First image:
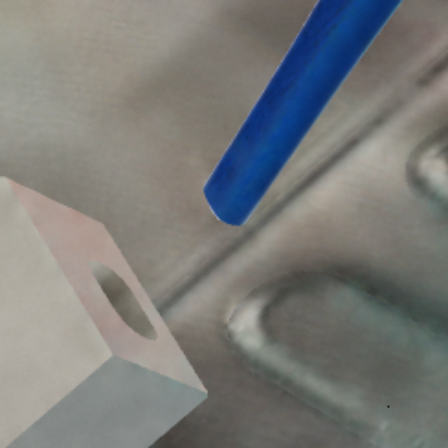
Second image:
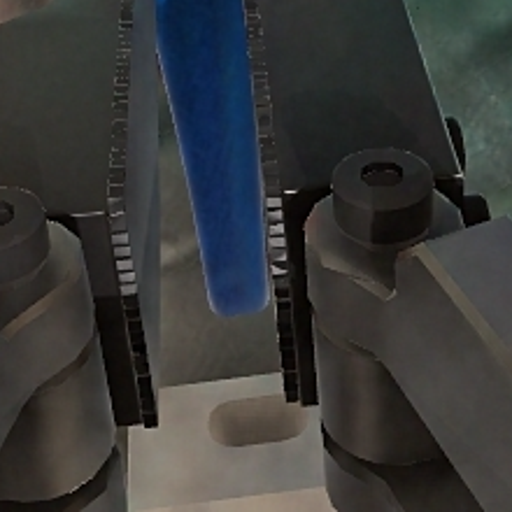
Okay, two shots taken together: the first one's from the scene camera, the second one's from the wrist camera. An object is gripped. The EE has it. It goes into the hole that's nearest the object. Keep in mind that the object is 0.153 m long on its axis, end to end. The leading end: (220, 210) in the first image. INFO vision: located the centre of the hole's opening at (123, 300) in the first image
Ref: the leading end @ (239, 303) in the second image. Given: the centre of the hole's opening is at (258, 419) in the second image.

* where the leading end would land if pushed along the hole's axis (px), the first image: (119, 297)
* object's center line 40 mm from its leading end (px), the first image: (341, 23)
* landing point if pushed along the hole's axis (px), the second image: (256, 422)
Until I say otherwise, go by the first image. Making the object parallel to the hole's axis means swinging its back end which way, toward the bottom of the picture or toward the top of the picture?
down
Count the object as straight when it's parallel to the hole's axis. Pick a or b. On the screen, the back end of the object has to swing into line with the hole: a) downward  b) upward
a
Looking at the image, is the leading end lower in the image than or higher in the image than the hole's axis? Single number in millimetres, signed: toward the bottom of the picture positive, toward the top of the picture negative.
-0.6
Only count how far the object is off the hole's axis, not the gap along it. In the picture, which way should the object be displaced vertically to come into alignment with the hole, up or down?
Down
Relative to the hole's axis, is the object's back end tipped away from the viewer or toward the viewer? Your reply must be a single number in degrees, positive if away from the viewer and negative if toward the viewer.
-24.2
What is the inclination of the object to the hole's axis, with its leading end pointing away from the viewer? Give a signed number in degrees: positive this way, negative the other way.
+24.2
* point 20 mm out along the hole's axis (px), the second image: (242, 306)
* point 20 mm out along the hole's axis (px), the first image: (219, 217)
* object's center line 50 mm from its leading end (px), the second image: (210, 88)
